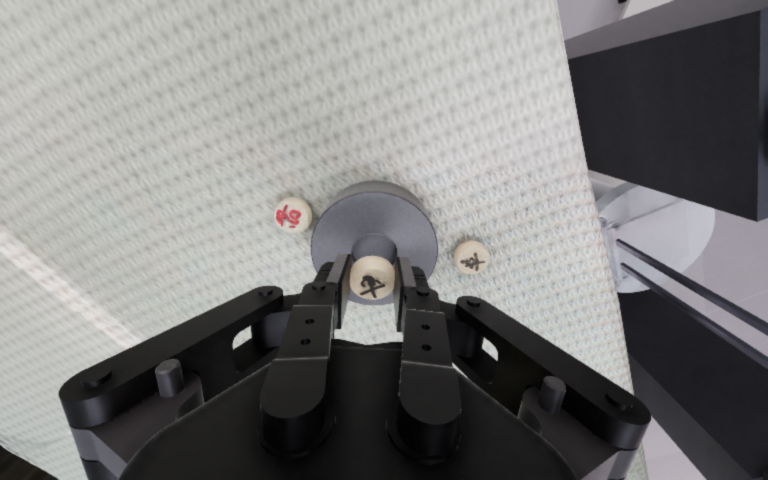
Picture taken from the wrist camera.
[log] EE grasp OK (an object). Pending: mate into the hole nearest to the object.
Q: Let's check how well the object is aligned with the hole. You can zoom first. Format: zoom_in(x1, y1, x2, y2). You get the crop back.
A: zoom_in(310, 190, 450, 330)
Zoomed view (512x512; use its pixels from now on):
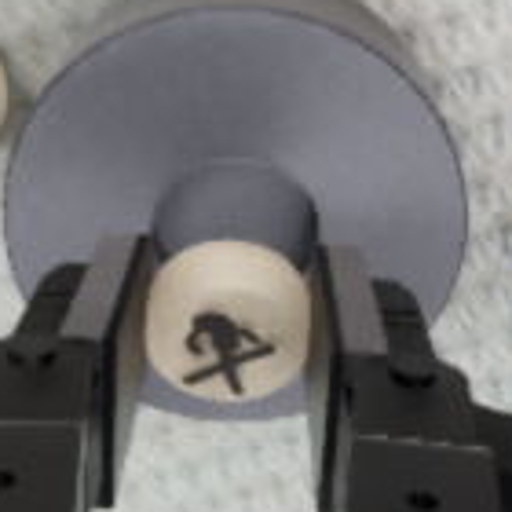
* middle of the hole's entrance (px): [235, 232]
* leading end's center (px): [230, 297]
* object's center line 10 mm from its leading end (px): [226, 344]
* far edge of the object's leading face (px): [225, 353]
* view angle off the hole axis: 27°
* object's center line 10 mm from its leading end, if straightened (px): [227, 332]
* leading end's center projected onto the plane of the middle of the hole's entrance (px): [236, 209]
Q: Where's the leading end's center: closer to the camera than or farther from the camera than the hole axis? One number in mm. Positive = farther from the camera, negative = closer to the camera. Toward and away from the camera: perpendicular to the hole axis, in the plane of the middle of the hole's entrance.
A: -4.6
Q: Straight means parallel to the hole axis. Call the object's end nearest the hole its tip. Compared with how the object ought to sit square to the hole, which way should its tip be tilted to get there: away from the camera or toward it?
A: Away from the camera
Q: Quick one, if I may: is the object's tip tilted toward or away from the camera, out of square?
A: Toward
